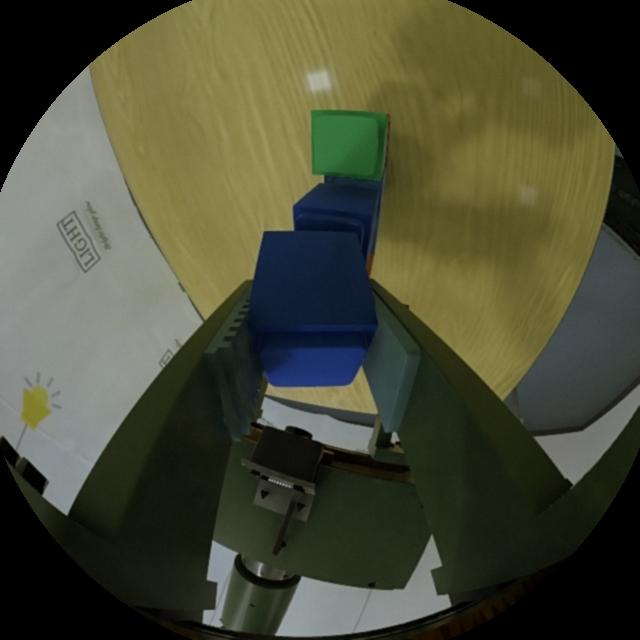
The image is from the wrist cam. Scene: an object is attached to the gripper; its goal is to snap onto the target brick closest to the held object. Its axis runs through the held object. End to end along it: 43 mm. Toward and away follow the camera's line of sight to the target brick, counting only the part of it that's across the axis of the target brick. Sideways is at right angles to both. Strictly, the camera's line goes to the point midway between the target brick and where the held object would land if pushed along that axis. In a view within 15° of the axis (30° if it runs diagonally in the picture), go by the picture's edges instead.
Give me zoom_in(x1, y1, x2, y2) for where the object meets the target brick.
zoom_in(160, 220, 410, 470)
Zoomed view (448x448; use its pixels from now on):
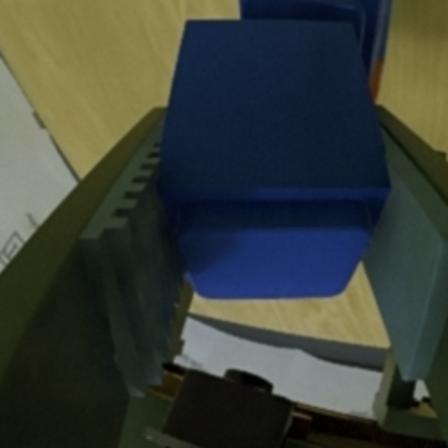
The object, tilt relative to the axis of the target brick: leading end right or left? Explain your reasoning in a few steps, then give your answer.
Leading end at (267, 80)
30 mm back along its center line: (270, 199)
If it were straight, that would be at (211, 181)
The difference has a component of 61.2 px right
At about 5.94 px/mm, that's 61.2 / 5.94 = 10.3 mm
Its rear end leans asin(10.3 / 30) = 20° that way, so its leading end points left
So: Left
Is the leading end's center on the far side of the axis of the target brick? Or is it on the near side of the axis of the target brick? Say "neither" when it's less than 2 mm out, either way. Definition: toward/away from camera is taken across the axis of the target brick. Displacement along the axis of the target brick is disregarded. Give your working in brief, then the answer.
Leading end at (267, 80), target brick at (299, 53)
Gap along the axis ≈ 9.5 mm
Pushed straight on, it lands at (279, 58)
Its miss has a component of 13.6 px to the far side
Scale that way ≈ 3.56 px/mm
Offset = 13.6 / 3.56 = 3.8 mm
So: Far side
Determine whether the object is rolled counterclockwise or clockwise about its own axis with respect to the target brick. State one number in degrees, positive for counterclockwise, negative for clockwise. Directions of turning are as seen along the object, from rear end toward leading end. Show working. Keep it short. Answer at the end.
Across its leading end, its midline runs from (192, 81) to (340, 82)
Matched to the target brick, that would run from (193, 85) to (341, 78)
So it's rolled about 4° clockwise
So: -4
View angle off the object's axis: 41 deg
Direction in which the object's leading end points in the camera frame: [-0.05, -0.82, 0.58]
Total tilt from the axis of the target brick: 20 deg
